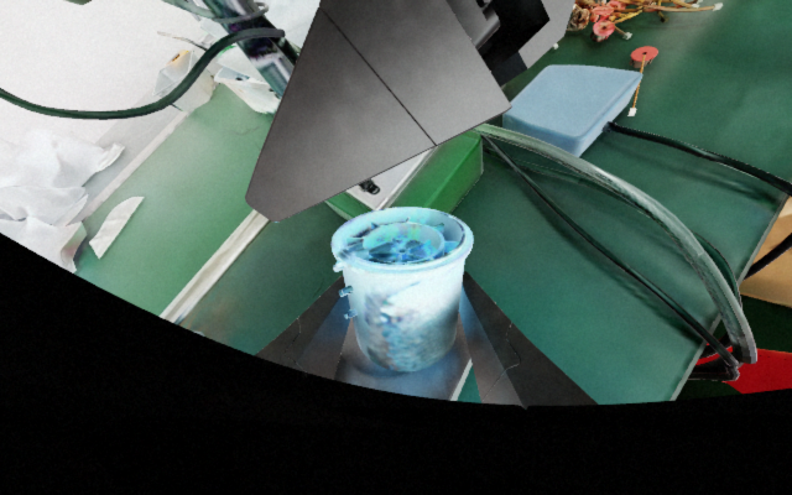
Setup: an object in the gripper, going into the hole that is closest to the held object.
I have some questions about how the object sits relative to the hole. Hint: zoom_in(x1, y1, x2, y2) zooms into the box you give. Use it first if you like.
zoom_in(240, 170, 510, 440)
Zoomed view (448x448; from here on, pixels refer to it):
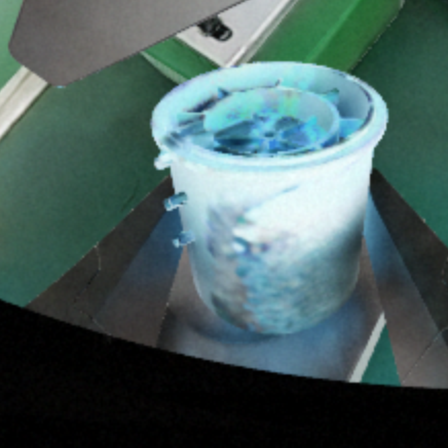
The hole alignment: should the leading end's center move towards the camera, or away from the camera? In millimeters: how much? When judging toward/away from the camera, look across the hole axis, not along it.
away, 4.8 mm
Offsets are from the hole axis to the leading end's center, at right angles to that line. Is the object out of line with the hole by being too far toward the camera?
Yes
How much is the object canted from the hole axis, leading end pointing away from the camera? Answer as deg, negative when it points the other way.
-11.0
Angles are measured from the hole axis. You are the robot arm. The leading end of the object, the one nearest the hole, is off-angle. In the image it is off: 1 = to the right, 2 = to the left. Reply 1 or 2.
1
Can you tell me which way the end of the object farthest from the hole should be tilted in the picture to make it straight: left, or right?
Right
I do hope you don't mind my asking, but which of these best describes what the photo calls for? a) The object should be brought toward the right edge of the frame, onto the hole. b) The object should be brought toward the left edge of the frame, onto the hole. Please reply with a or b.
b
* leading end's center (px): (274, 257)
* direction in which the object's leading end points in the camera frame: [0.05, 0.86, 0.52]
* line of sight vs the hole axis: 30.7 degrees
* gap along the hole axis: 5.4 mm
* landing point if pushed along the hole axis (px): (274, 266)
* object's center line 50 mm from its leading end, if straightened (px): (276, 141)
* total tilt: 11.1 degrees
